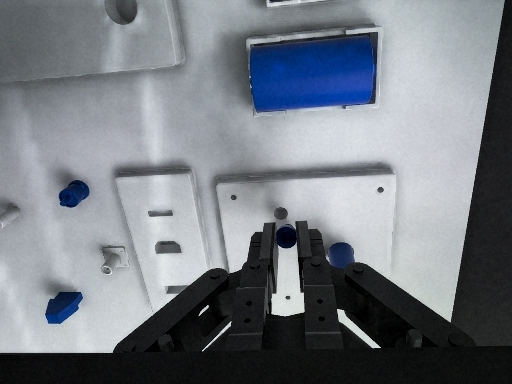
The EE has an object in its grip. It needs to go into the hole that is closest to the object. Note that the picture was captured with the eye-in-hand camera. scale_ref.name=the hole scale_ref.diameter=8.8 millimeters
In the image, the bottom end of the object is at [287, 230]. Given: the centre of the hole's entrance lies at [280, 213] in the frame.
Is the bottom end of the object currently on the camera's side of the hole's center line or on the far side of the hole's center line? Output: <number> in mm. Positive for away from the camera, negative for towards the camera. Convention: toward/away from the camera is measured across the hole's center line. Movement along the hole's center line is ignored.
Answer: +8.5
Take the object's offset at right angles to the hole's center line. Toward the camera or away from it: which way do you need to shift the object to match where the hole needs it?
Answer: Toward
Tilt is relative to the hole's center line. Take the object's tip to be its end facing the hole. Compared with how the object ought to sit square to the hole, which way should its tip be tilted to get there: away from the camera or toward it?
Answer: Toward it
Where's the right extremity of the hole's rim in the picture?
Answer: [287, 213]
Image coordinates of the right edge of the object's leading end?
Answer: [294, 230]
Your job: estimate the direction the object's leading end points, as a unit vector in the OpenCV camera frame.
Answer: [0.12, -0.05, 0.99]
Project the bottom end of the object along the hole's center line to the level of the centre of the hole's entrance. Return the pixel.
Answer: [288, 225]
